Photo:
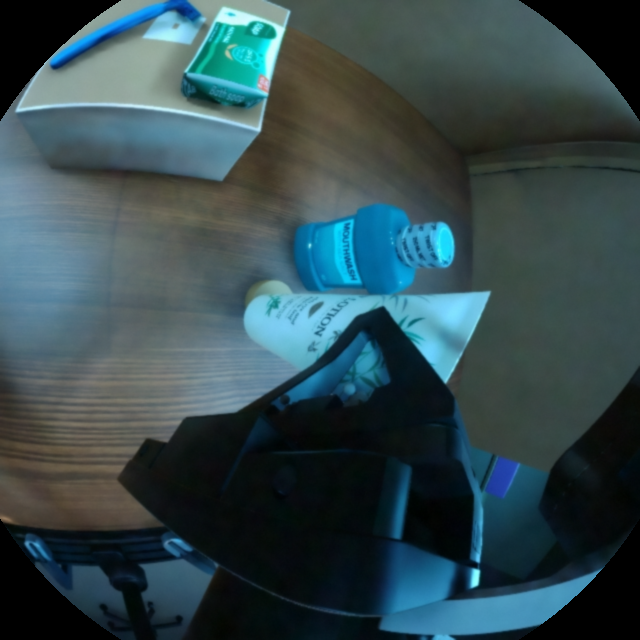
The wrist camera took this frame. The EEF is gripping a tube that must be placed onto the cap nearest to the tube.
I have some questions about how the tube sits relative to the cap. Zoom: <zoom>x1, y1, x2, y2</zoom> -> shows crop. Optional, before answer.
<zoom>170, 230, 440, 500</zoom>
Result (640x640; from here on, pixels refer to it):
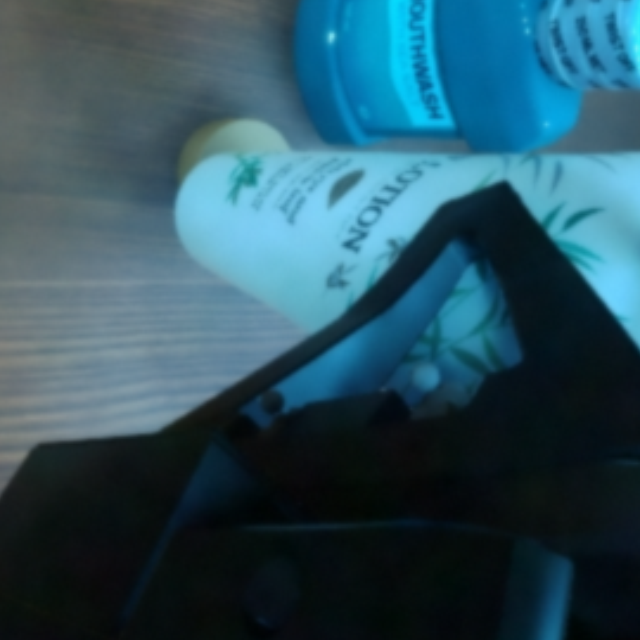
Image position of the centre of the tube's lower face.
x=231, y=212
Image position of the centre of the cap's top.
x=248, y=175
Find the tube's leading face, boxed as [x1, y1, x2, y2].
[174, 152, 284, 271]
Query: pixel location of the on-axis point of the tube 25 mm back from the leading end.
x=256, y=217
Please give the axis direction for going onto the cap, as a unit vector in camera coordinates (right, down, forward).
[-0.59, -0.11, 0.80]
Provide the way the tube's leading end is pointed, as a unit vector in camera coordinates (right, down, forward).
[-0.54, -0.08, 0.84]
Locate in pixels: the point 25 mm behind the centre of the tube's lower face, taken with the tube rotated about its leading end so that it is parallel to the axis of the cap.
x=260, y=220
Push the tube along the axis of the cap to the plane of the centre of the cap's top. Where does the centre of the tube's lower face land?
x=223, y=210
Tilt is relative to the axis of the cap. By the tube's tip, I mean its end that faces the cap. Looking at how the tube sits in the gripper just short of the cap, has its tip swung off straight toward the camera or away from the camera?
Its tip has swung 4° away from the camera.
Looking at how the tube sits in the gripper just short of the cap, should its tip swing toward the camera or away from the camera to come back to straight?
Its tip should swing 4° toward the camera.
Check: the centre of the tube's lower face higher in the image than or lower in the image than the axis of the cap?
Lower
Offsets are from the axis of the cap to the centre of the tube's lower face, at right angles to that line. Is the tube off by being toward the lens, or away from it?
Toward the lens, 7.8 mm.
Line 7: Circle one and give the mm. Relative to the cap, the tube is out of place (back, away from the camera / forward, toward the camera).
Forward, toward the camera, 7.8 mm
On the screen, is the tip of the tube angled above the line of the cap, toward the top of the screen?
No
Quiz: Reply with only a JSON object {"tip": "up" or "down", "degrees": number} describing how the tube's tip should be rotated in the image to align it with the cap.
{"tip": "up", "degrees": 2}
